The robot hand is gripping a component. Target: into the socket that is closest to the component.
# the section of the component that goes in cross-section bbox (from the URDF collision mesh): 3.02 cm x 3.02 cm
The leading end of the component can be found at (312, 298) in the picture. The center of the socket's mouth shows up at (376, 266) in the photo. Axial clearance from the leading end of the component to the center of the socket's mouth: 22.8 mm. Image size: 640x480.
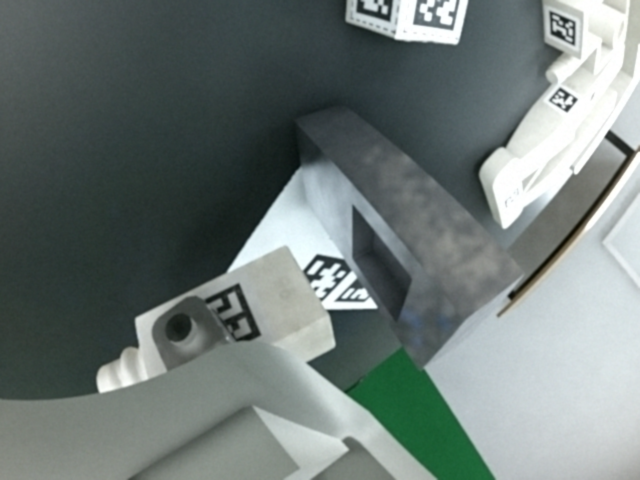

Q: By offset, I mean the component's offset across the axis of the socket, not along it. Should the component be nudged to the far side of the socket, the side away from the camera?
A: No

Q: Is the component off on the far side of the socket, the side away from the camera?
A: Yes

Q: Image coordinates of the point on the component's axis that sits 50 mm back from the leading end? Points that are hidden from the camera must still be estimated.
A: (185, 359)

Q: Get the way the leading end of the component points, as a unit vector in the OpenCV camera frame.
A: [0.88, -0.43, 0.21]

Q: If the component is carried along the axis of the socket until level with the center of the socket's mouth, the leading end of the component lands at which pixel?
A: (369, 270)
